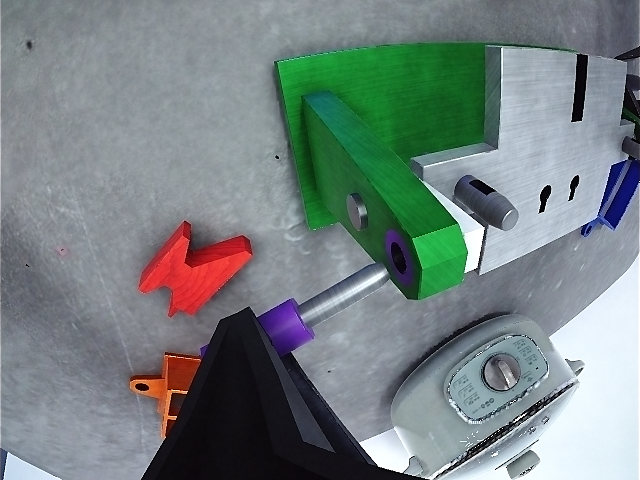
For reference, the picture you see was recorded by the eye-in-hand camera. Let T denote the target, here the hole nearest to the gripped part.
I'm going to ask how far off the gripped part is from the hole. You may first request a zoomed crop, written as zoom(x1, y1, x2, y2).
zoom(280, 190, 450, 360)
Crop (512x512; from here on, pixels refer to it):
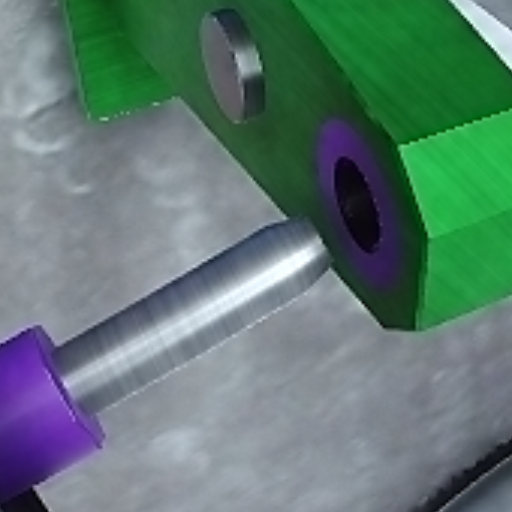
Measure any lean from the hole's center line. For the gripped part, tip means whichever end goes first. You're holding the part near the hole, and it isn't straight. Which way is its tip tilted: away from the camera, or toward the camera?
toward
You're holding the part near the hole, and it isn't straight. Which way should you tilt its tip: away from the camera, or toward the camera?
away
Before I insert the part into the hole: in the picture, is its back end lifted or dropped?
Dropped
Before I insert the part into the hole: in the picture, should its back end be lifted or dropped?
Lifted
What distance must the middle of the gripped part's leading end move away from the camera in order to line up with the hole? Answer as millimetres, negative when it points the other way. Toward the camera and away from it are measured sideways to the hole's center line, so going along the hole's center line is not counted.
-3
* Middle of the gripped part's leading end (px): [319, 239]
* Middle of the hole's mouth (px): [357, 205]
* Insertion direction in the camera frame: [0.95, -0.29, 0.13]
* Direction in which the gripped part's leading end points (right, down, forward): [0.86, -0.50, 0.02]
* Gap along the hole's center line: 4 mm
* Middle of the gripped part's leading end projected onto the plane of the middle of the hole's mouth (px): [355, 226]
